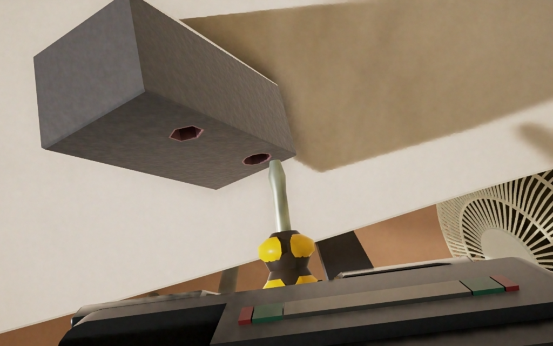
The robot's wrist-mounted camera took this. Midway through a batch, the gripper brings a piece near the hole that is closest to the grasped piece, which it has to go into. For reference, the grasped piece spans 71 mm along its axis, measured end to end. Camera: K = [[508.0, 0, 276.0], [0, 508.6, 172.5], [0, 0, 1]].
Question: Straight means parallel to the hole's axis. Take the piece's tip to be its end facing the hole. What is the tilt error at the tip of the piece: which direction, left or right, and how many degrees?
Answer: Right, 6°
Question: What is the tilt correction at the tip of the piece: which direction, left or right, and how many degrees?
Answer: Left, 6°
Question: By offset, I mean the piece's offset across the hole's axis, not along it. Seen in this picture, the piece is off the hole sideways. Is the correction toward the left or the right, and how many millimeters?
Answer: Toward the left, 5.4 mm
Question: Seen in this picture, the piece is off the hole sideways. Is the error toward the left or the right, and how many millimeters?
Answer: Toward the right, 5.4 mm
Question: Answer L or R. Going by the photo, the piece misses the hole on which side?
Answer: R
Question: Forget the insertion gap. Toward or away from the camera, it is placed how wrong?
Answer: Too much toward the camera
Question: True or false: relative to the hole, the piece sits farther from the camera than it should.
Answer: False
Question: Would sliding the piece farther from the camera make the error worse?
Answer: No
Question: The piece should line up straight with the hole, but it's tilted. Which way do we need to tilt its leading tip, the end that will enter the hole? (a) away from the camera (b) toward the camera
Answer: a
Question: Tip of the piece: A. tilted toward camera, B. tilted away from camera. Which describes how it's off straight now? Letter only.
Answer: A
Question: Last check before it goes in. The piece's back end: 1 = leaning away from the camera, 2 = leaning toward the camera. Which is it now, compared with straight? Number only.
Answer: 1
